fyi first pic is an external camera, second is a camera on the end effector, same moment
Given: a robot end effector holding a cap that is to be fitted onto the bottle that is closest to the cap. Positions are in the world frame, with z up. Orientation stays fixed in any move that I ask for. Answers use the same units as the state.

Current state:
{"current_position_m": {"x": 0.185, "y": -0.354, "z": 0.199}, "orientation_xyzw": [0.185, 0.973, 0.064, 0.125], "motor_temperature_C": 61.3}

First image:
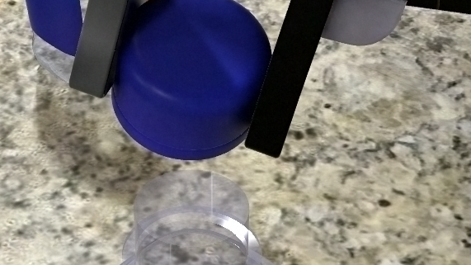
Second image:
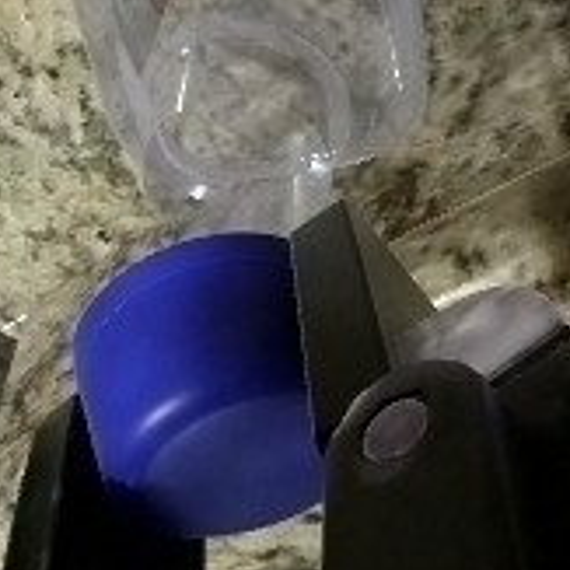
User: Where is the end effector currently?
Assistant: {"x": 0.185, "y": -0.354, "z": 0.199}
